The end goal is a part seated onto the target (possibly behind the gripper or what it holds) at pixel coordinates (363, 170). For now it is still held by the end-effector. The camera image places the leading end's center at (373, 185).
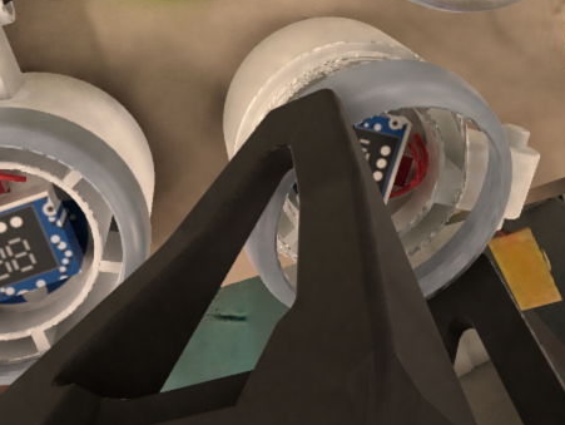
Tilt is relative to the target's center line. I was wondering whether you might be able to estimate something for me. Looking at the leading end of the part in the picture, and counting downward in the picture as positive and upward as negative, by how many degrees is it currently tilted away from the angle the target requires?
-14°

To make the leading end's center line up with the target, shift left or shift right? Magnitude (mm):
Right, 0.3 mm

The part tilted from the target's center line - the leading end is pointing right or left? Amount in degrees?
Left, 9 degrees
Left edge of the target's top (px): (249, 180)
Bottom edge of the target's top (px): (363, 274)
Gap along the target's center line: 10.8 mm
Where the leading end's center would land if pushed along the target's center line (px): (362, 169)
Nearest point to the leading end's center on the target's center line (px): (374, 187)
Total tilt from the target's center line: 16 degrees
